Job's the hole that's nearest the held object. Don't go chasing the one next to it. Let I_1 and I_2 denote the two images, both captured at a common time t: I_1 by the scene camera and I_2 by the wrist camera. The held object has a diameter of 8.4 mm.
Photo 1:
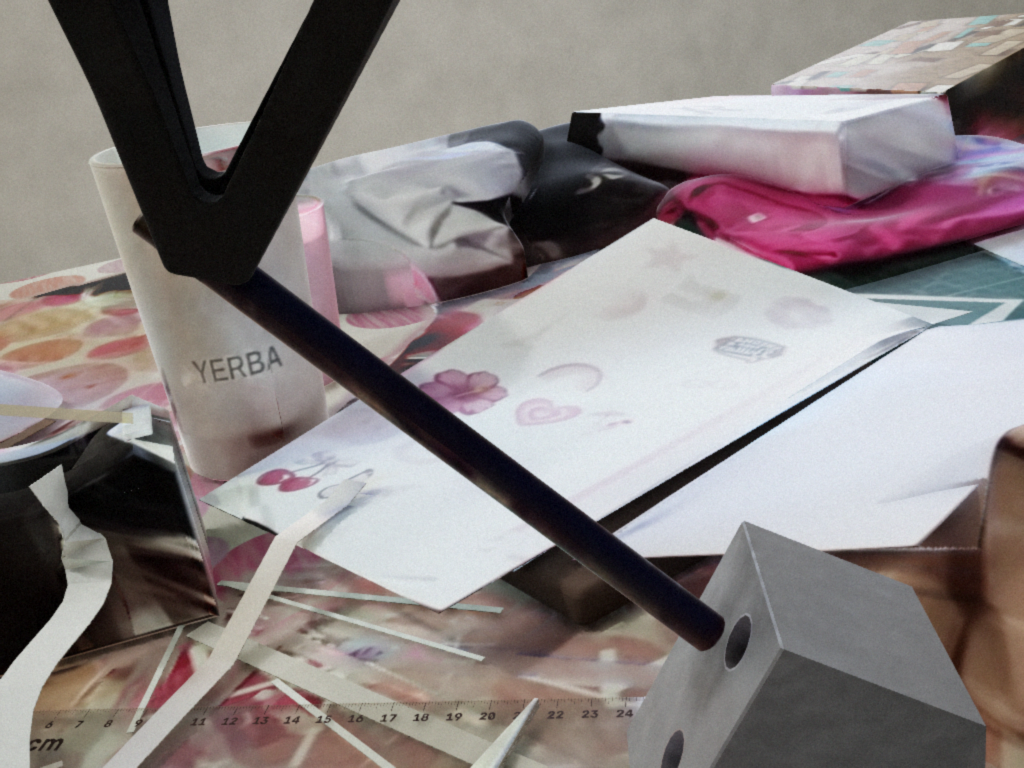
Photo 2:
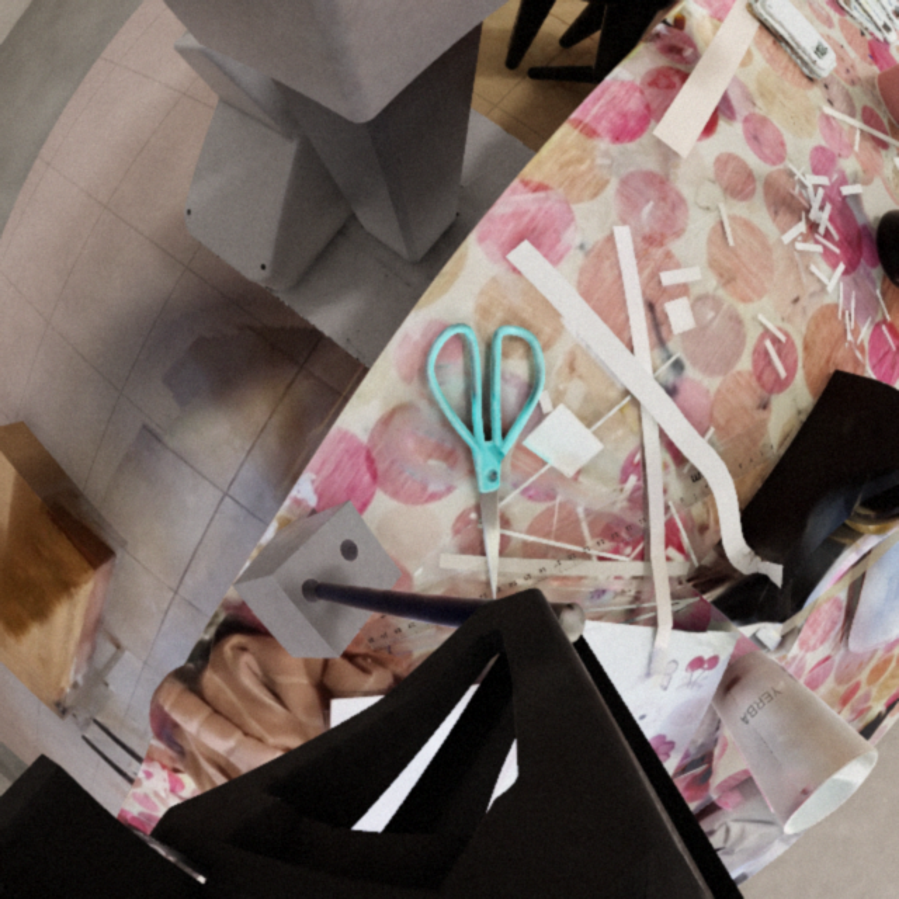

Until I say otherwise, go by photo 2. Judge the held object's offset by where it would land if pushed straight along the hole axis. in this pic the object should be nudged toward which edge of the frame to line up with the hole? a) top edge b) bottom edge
a
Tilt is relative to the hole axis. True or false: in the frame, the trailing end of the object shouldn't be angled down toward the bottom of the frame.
True
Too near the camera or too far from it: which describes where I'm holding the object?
Too far from it.
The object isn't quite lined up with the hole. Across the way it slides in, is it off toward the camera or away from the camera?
away
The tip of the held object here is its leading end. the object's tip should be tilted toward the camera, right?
yes
